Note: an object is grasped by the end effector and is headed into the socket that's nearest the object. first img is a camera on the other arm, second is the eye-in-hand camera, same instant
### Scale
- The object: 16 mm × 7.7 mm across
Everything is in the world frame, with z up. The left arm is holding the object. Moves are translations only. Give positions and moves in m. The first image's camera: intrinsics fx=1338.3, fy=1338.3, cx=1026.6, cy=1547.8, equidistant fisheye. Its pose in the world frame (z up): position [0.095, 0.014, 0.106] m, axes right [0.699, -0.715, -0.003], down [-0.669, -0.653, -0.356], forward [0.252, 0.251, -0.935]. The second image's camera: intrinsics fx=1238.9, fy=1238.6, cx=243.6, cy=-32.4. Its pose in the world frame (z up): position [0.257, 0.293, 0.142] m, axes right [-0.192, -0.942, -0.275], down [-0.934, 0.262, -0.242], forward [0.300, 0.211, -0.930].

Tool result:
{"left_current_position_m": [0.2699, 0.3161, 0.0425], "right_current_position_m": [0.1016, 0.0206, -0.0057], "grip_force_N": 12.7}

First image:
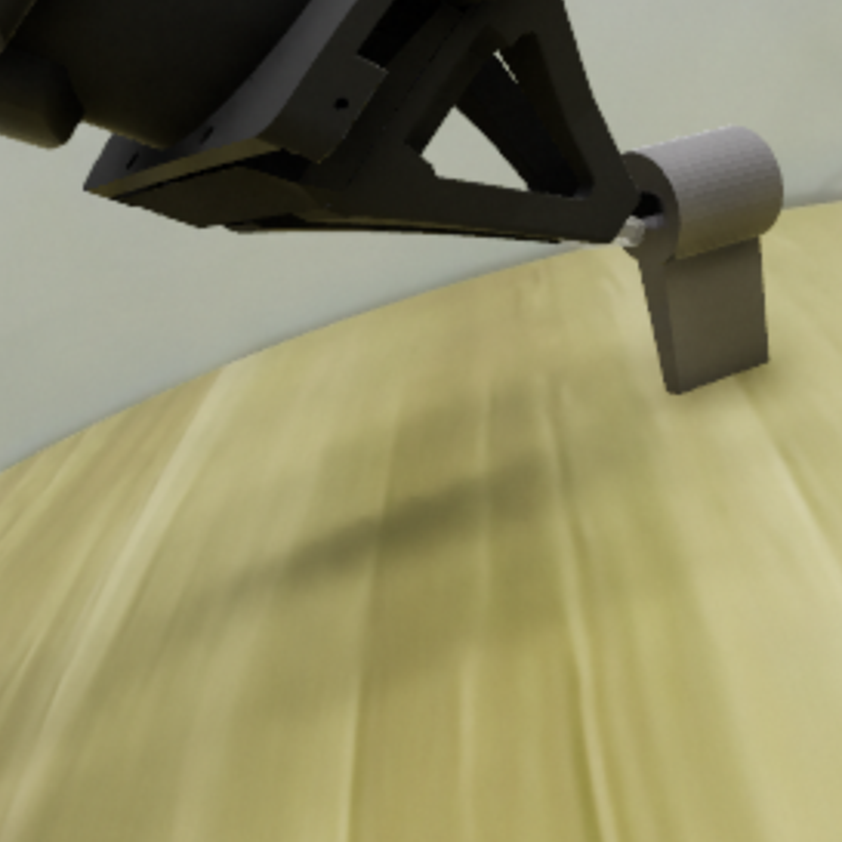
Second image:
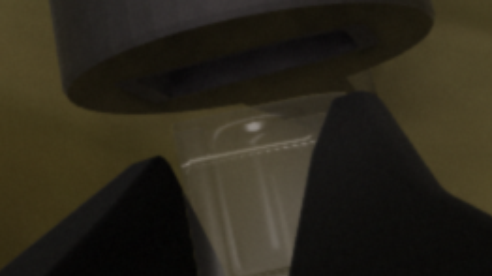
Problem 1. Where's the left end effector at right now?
[0.2699, 0.3161, 0.0425]

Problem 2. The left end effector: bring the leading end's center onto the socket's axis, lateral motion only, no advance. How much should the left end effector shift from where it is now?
[0.0000, -0.0009, 0.0036]
